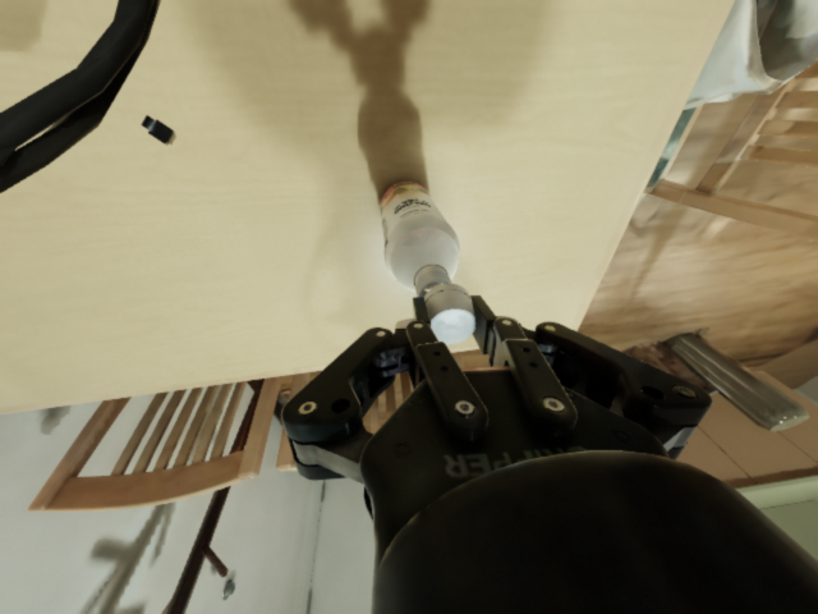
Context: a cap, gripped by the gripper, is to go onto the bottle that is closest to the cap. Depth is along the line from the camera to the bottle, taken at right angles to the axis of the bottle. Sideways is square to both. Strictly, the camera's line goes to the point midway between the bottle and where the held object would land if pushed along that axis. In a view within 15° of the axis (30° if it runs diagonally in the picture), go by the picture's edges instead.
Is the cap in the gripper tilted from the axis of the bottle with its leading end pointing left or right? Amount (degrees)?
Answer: Right, 4°
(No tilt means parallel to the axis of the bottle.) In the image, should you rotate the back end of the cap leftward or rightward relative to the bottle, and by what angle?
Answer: Rightward, 4°
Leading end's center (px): [446, 303]
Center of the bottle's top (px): [436, 295]
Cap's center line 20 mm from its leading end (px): [451, 324]
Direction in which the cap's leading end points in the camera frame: [-0.04, -0.62, 0.78]
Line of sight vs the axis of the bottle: 38°
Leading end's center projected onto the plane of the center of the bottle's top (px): [442, 293]
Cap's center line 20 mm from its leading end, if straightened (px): [453, 323]
